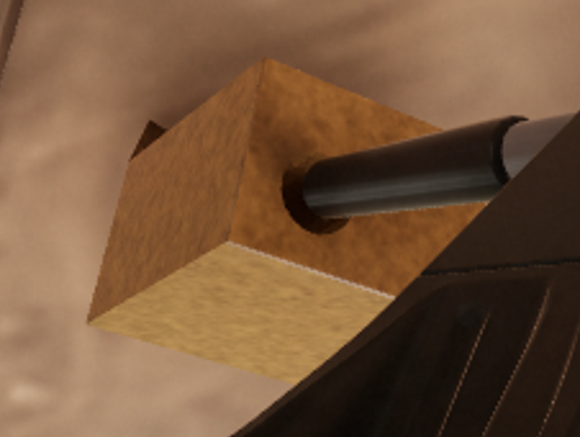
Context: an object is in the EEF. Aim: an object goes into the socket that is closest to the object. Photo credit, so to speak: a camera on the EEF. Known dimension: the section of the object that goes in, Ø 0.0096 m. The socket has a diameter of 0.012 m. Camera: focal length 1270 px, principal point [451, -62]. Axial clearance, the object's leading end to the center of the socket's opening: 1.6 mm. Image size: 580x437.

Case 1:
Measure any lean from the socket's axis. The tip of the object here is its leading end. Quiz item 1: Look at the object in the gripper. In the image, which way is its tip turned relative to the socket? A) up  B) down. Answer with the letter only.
A

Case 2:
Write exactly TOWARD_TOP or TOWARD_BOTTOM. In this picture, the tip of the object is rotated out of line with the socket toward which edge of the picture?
TOWARD_TOP

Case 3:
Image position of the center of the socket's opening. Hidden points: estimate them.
[318, 193]

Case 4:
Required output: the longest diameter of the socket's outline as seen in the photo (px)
86 px

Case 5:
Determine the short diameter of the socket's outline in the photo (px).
70 px

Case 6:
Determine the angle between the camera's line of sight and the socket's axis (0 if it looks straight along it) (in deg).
34.4°

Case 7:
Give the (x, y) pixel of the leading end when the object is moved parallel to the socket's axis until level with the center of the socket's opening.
[316, 193]

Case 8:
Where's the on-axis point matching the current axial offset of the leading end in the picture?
[324, 189]

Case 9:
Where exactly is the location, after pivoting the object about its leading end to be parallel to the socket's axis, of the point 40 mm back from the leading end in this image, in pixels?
[486, 93]
